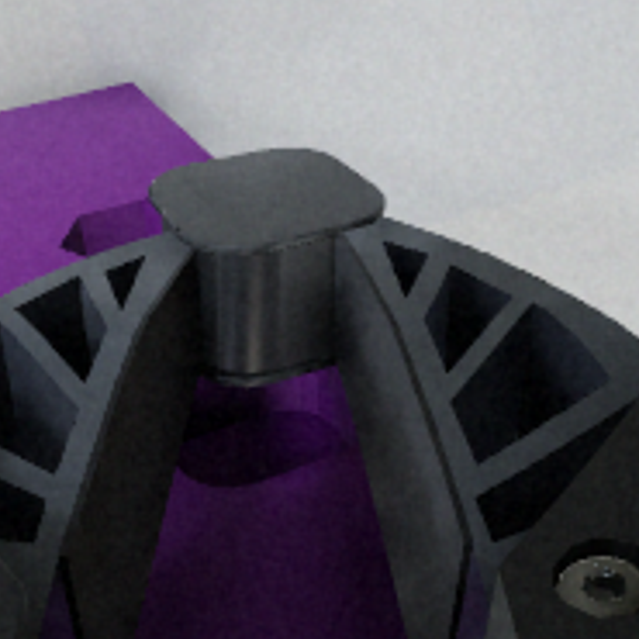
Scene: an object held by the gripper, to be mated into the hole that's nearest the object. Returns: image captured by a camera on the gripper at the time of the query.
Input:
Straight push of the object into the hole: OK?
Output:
No. Tilt the object's tail end 4 degrees left, pivoting on its leading end. Move the object 0.0031 m left and 0.0025 m toward the camera. Then guide it straight in.
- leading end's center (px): (269, 329)
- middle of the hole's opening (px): (256, 411)
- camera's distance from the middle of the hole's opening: 13.7 cm
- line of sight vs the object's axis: 57 degrees
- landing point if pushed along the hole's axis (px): (277, 398)
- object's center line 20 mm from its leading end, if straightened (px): (253, 200)
